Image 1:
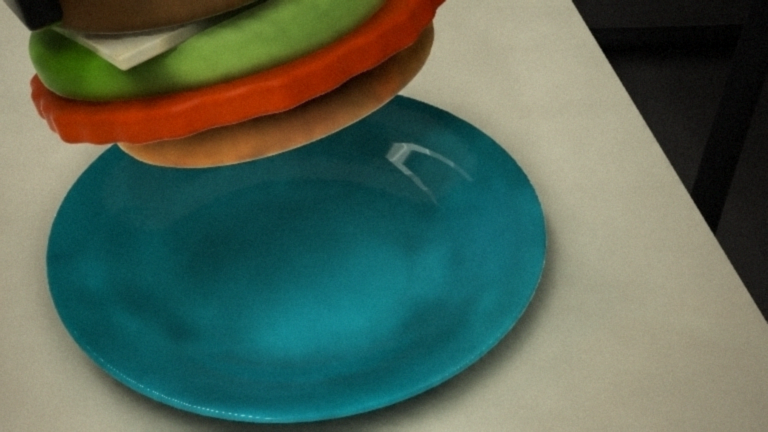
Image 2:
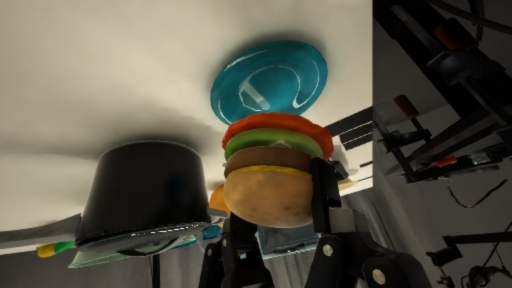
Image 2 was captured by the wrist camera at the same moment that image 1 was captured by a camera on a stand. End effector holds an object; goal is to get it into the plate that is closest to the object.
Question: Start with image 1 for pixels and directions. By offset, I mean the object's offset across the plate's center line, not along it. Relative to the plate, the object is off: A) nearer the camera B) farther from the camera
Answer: A
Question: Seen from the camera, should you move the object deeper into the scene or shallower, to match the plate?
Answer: Deeper
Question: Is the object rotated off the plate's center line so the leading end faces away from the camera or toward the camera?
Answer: toward
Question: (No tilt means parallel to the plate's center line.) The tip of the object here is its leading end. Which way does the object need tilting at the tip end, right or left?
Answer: Left
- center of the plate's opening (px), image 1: [291, 238]
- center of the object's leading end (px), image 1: [279, 92]
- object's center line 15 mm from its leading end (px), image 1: [252, 19]
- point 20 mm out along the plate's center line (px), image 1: [288, 156]
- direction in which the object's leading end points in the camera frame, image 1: [0.30, 0.85, 0.44]
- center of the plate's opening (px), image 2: [269, 100]
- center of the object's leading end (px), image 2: [279, 135]
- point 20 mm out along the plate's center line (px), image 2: [275, 118]
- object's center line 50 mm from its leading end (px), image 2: [275, 200]
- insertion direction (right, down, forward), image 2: [-0.23, -0.87, 0.44]
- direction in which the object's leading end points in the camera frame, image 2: [0.12, -0.86, 0.50]
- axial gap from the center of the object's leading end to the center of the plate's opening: 35.0 mm
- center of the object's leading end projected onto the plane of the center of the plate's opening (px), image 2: [268, 101]
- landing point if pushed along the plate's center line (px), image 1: [286, 241]
